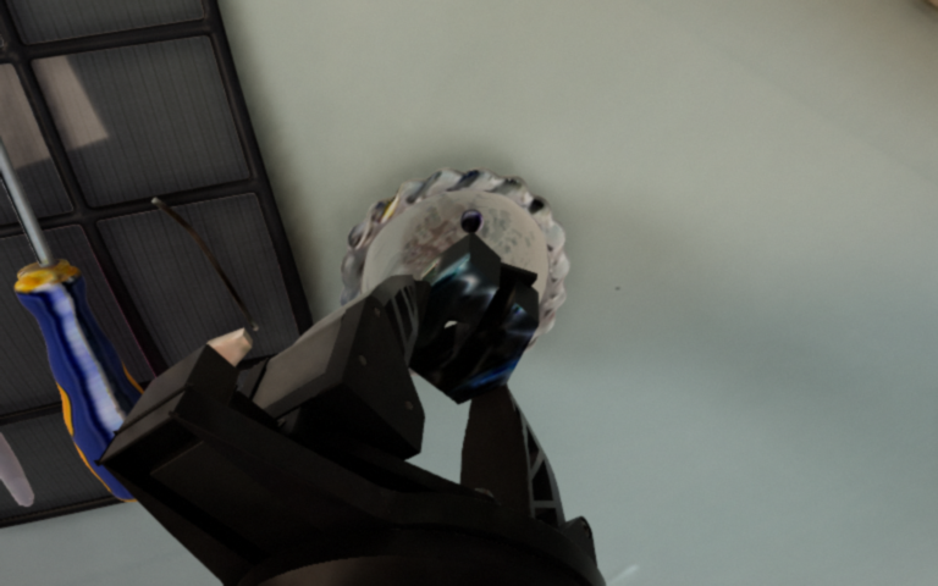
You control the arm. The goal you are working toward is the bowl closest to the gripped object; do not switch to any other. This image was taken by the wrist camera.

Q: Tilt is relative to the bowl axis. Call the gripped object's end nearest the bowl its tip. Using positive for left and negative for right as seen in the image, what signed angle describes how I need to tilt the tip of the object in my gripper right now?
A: 16°

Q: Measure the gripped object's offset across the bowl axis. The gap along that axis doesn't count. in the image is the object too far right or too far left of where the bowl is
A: too far right

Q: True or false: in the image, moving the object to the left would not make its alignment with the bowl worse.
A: True

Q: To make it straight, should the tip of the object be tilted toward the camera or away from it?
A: The tip should be tilted 5° away from the camera.

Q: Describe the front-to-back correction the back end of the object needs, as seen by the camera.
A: Leaning toward the camera

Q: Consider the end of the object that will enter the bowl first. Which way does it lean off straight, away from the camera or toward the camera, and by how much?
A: Toward the camera, 5°
